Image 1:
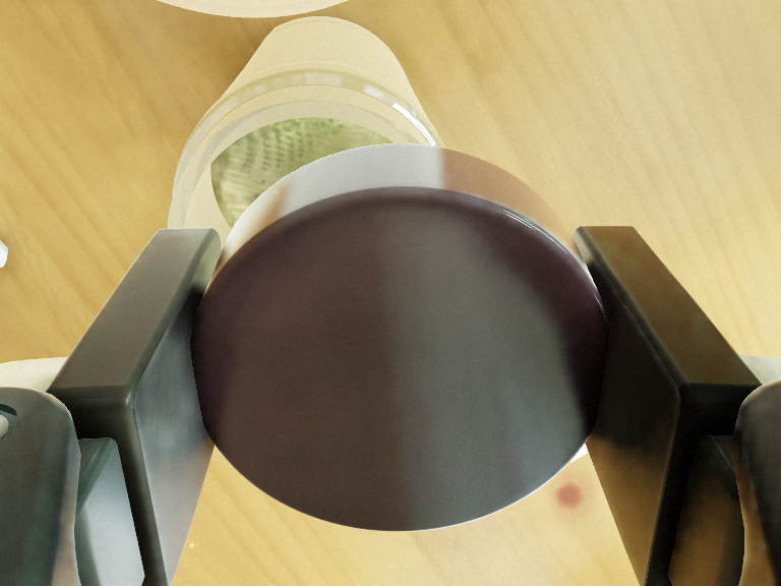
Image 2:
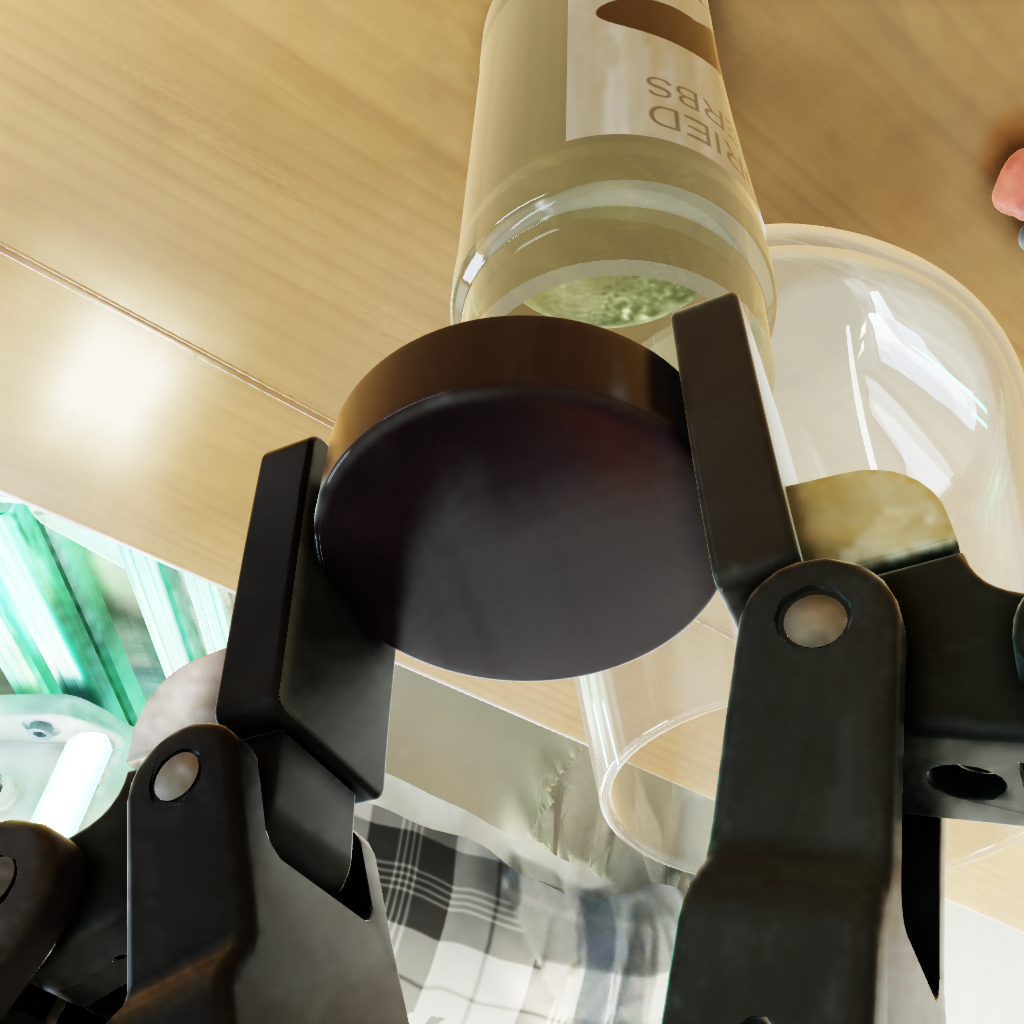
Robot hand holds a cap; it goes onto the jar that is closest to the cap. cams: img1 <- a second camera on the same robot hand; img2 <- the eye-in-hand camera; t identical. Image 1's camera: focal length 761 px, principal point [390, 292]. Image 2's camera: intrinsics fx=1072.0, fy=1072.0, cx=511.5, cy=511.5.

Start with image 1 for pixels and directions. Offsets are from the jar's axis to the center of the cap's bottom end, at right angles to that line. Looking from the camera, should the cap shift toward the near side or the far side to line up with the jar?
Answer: Near side
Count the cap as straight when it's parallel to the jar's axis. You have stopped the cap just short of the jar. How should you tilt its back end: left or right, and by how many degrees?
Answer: Right, 4°
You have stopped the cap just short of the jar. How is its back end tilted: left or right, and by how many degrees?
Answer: Left, 4°
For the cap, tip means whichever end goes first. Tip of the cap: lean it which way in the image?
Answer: Left
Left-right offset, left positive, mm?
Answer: -9 mm
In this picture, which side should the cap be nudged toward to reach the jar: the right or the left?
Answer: It should be nudged toward the left.
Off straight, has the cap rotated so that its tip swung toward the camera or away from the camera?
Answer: Toward the camera
